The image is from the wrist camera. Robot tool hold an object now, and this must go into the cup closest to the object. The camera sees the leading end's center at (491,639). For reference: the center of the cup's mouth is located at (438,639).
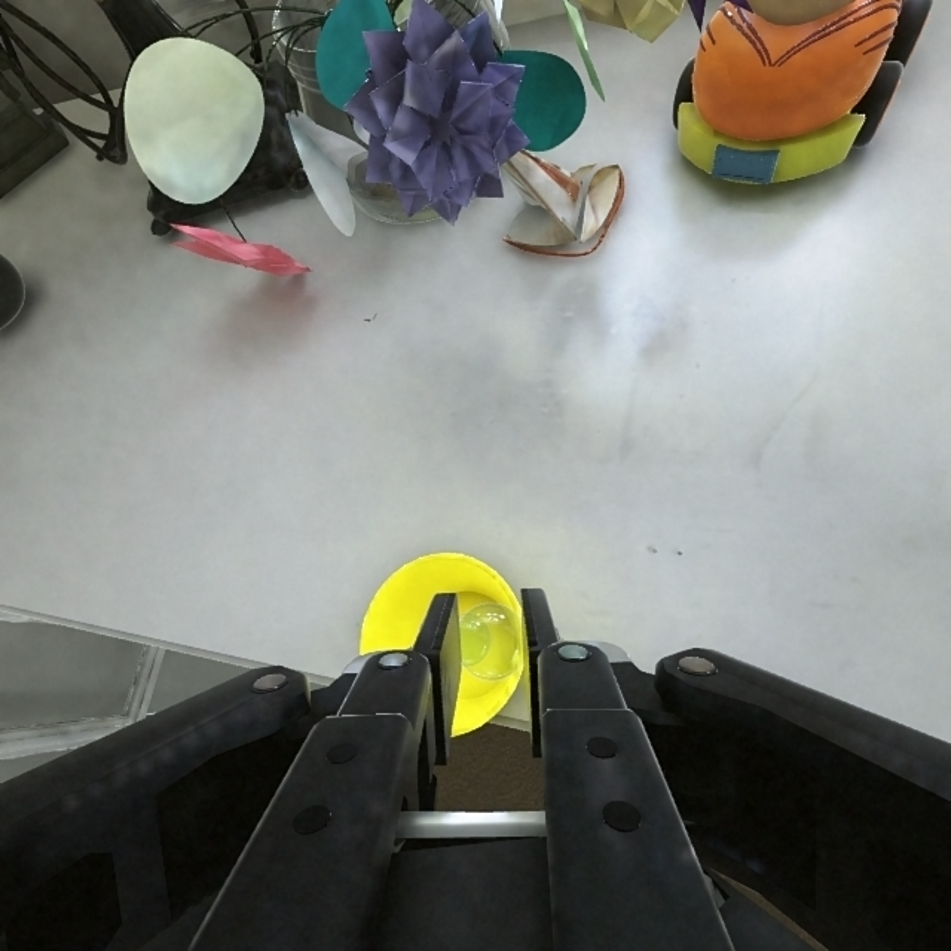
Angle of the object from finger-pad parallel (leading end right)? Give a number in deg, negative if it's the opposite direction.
0
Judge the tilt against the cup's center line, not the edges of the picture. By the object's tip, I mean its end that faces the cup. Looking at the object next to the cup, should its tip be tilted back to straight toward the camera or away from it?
Its tip should be tilted back toward the camera.
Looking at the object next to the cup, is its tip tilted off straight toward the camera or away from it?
Its tip is tilted off away from the camera.
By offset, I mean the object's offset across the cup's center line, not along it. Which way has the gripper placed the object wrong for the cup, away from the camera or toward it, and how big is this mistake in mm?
Toward the camera, 26 mm.
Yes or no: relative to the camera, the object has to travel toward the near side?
No
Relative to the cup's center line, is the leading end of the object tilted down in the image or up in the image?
up
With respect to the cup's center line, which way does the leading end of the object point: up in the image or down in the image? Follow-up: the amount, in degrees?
10 degrees up
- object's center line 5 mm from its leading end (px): (491,643)
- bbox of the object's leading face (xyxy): [455, 602, 528, 678]
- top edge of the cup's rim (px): (450,558)
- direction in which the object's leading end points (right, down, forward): [0.06, 0.16, 0.99]
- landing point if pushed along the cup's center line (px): (513,643)
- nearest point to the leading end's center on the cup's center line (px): (402,635)
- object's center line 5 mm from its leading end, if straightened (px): (487,639)
